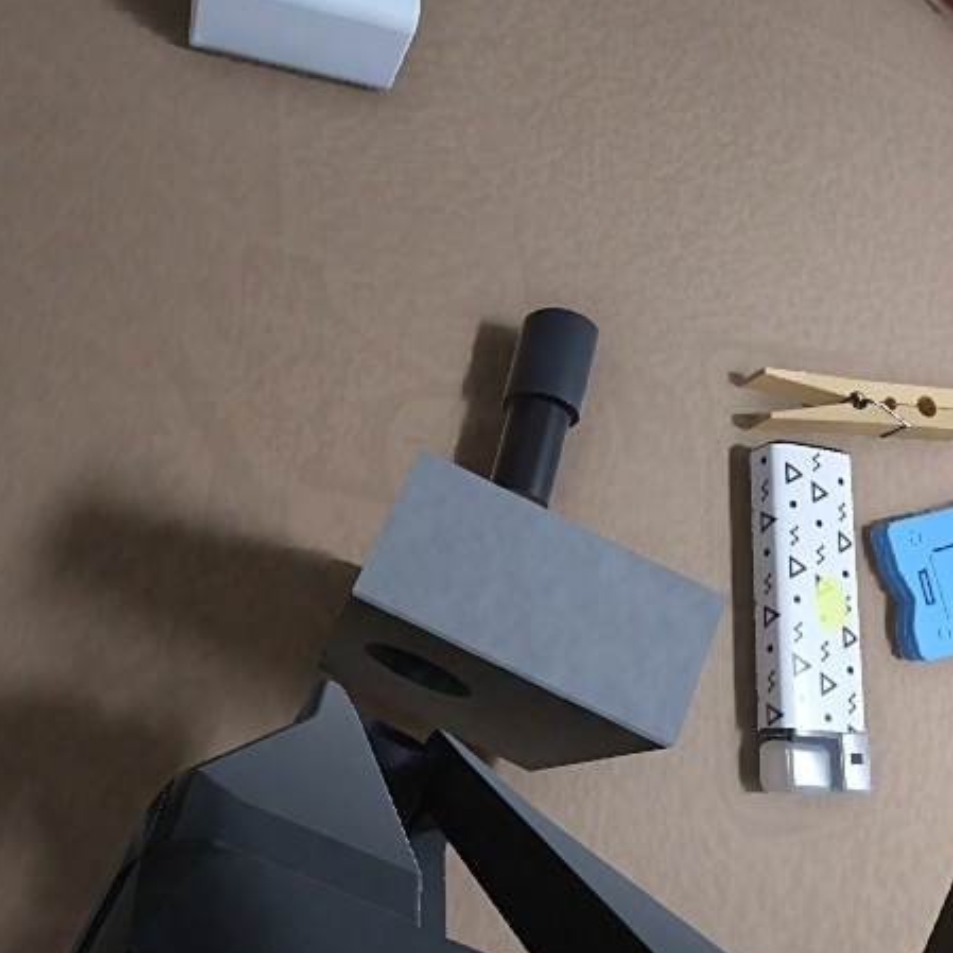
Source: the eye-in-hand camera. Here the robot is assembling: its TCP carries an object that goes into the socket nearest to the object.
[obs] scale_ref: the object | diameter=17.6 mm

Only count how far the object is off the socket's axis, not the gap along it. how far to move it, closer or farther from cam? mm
farther, 9.9 mm
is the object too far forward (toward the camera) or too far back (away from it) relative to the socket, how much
too far forward, 9.9 mm
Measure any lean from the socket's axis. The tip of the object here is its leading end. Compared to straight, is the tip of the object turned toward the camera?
Yes
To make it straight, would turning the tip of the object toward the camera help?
No
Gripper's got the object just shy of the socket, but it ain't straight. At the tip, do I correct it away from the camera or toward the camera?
Away
